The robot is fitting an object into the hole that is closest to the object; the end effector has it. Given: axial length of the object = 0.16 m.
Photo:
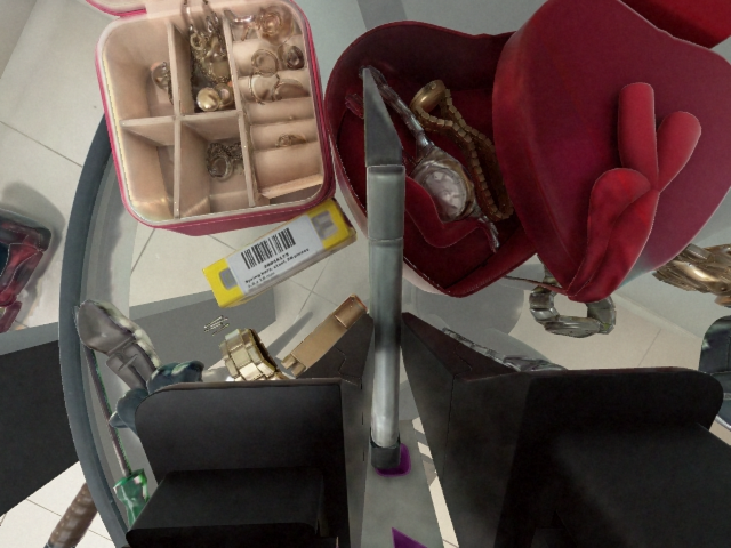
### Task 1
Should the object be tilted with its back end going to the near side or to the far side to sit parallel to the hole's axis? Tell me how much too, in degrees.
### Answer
1° to the near side

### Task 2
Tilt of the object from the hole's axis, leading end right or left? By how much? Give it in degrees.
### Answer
1° left

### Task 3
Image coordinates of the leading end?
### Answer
(384, 456)

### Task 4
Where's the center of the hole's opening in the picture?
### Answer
(392, 458)

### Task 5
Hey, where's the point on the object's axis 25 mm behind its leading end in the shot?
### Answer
(384, 417)

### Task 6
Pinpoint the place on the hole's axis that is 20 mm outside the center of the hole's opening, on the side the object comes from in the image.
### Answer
(391, 429)

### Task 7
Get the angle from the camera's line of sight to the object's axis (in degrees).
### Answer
36

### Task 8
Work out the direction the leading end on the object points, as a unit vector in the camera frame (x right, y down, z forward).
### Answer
[0.02, 0.94, 0.33]

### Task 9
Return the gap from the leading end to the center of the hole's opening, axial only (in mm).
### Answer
2

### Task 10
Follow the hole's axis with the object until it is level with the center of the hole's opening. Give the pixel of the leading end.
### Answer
(384, 458)

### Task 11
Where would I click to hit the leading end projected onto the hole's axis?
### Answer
(391, 456)

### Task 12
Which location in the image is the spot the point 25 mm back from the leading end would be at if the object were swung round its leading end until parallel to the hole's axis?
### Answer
(383, 418)
